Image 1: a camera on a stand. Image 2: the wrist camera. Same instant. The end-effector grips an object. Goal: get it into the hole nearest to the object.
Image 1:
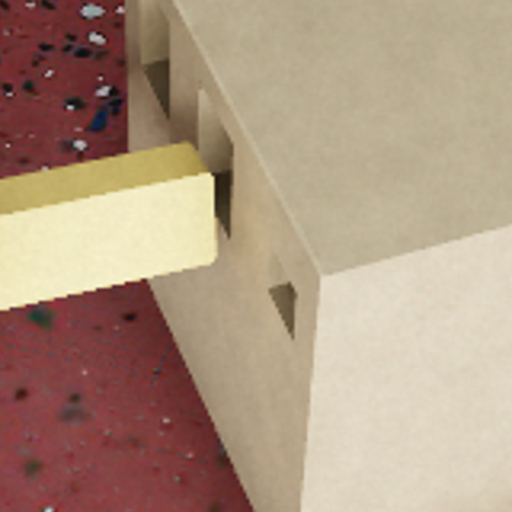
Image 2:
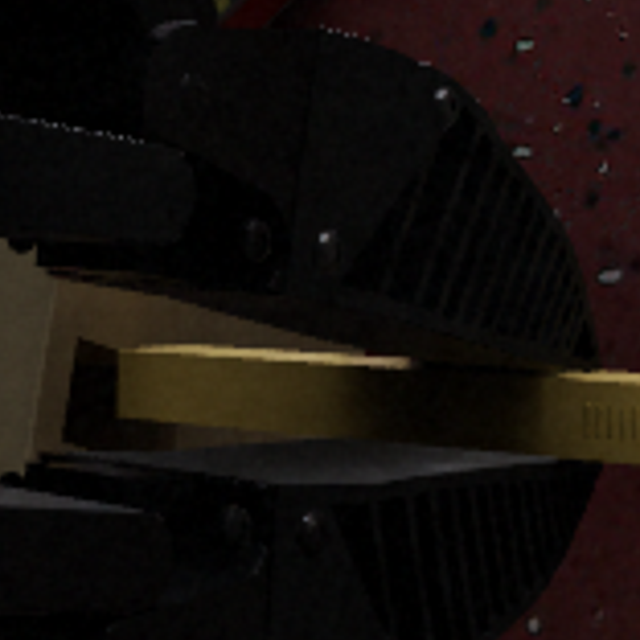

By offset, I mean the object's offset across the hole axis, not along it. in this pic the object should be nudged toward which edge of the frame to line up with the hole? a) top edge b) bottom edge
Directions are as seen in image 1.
a
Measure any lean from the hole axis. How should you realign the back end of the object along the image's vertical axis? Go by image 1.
Tilt it down
